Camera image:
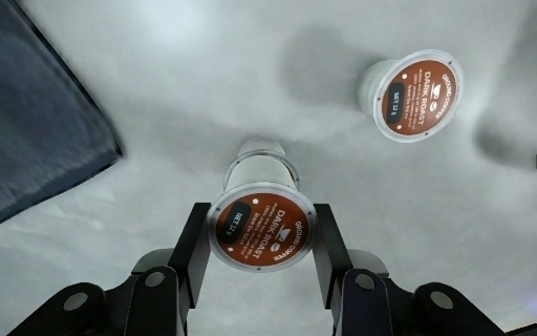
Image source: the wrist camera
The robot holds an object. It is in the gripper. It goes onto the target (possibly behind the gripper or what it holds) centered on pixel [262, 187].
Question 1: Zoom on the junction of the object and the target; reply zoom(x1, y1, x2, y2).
zoom(180, 100, 330, 250)
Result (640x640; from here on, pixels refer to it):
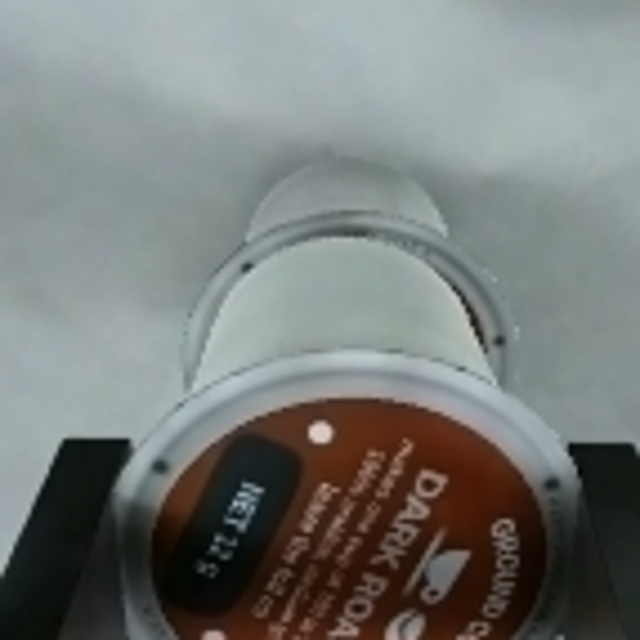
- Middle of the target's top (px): (352, 372)
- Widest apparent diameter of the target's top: 292 px
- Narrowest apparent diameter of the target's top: 251 px
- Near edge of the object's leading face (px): (337, 233)
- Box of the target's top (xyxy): [206, 238, 497, 490]
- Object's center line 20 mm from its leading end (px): (345, 432)
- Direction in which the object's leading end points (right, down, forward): [-0.05, -0.43, 0.90]
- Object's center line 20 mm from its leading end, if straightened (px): (343, 433)
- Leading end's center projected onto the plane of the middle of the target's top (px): (341, 337)
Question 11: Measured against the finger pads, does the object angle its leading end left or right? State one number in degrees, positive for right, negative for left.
-2.5
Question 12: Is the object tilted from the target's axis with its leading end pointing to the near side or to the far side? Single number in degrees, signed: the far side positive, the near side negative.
0.4
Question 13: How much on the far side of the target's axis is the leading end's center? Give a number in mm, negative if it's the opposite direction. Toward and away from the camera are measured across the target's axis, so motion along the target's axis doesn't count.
-6
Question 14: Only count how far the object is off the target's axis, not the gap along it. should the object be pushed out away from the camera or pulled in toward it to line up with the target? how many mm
pushed out away from the camera, 6 mm
